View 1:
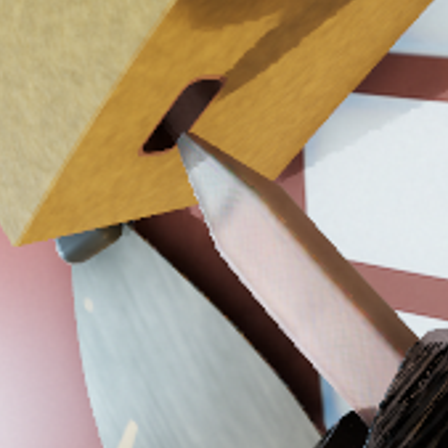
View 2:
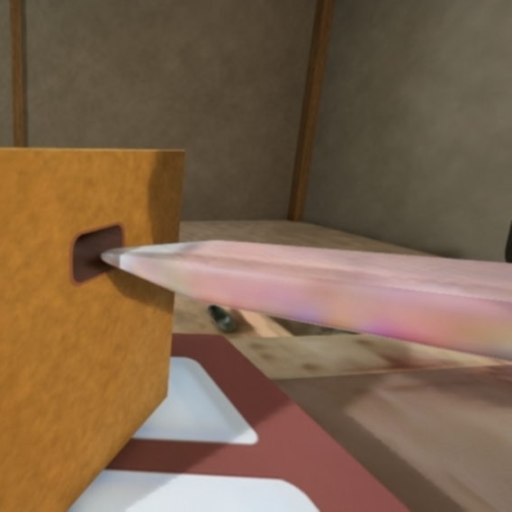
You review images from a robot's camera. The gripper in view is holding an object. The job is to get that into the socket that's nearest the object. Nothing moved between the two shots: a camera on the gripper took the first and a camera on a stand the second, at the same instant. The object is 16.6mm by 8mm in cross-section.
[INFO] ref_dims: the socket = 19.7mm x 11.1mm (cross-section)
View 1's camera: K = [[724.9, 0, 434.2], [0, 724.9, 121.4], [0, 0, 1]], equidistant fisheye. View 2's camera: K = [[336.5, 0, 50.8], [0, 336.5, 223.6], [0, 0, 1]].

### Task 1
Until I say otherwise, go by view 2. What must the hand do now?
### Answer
Swing the object's rear end 5.2° toward the bottom of the picture and 2.4° to the near side, pivoting on its leading end. Move the object 2.3 mm to the far side. Then push it straight in.
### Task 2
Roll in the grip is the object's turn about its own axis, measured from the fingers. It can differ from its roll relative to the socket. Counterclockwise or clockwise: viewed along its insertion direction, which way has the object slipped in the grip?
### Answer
It has slipped counterclockwise in the grip.
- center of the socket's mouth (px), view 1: (181, 116)
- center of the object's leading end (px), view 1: (181, 135)
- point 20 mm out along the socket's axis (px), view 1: (243, 196)
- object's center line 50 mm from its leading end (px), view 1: (354, 339)
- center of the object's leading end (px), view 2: (103, 254)
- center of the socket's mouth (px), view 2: (99, 252)
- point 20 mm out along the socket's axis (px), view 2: (183, 272)
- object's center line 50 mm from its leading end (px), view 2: (437, 298)
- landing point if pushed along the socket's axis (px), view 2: (93, 252)
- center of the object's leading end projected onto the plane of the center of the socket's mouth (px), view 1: (174, 125)
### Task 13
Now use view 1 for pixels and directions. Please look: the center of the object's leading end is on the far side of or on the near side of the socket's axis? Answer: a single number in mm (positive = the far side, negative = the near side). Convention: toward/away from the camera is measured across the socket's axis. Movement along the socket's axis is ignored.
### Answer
0.8
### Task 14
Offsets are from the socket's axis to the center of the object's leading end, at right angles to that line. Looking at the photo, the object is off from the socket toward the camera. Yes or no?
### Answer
No
